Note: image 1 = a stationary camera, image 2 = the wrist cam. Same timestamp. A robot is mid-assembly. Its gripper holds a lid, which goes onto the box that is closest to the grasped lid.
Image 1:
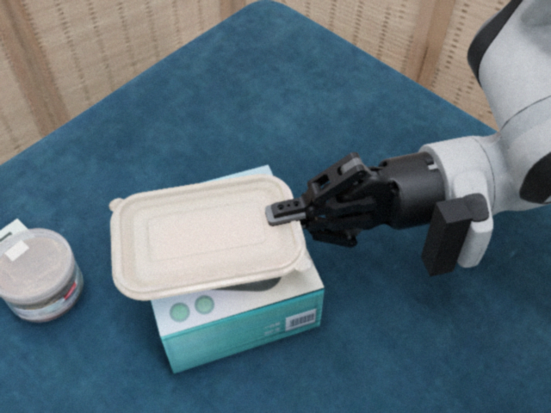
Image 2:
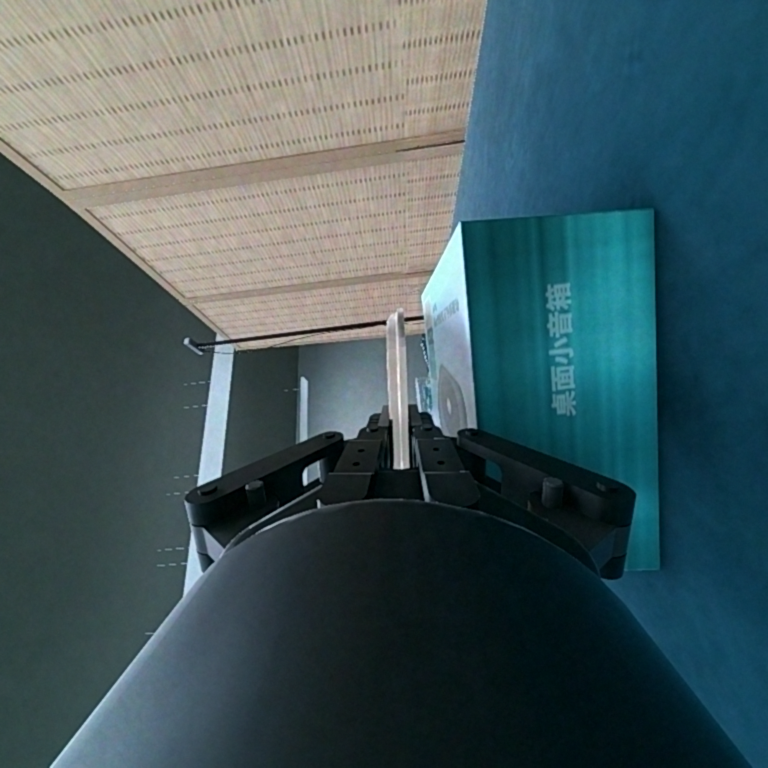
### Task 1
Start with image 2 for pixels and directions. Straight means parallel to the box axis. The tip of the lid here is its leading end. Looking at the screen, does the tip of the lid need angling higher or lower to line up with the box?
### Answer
Higher
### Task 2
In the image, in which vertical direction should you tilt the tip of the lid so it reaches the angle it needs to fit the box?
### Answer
Up
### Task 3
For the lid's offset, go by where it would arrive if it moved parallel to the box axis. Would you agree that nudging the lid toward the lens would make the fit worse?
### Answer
No
